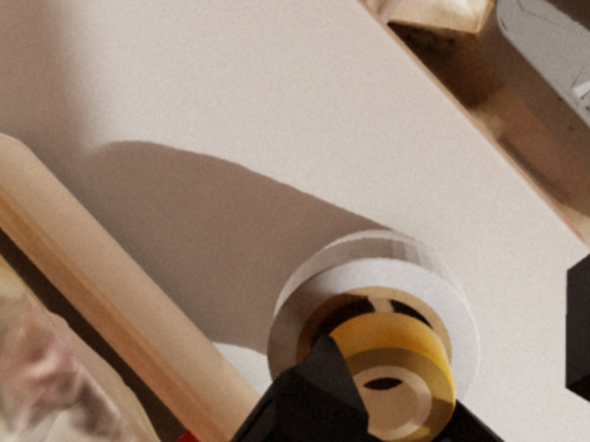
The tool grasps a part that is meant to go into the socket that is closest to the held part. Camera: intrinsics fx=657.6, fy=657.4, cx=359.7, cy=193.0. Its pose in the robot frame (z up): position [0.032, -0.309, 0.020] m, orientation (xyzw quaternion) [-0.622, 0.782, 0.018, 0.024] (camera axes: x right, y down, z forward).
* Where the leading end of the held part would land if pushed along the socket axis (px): (380, 356)
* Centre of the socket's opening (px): (374, 357)
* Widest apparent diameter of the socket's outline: 132 px
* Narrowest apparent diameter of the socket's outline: 115 px

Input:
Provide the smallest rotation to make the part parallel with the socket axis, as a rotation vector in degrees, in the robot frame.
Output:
[0, 6, 0]
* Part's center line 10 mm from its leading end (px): (383, 385)
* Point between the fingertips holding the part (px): (380, 381)
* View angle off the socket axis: 31°
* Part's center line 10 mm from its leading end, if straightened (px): (382, 383)

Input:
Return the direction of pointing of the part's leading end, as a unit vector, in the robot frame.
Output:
[0.40, 0.00, -0.92]
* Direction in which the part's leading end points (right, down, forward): [-0.04, -0.39, 0.92]

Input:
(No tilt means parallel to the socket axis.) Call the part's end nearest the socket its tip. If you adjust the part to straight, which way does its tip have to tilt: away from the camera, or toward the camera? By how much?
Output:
Away from the camera, 5 degrees

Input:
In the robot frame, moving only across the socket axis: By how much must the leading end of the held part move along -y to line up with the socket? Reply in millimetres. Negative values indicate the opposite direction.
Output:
-2
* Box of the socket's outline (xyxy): [307, 297, 439, 413]

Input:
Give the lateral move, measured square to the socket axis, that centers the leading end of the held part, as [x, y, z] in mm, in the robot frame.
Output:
[0.3, 2.1, 0.1]
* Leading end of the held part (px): (381, 365)
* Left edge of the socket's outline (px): (308, 361)
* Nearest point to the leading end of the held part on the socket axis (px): (374, 366)
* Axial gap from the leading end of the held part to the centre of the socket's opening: 5 mm

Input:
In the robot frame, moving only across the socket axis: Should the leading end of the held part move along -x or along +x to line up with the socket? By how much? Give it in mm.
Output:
0 mm
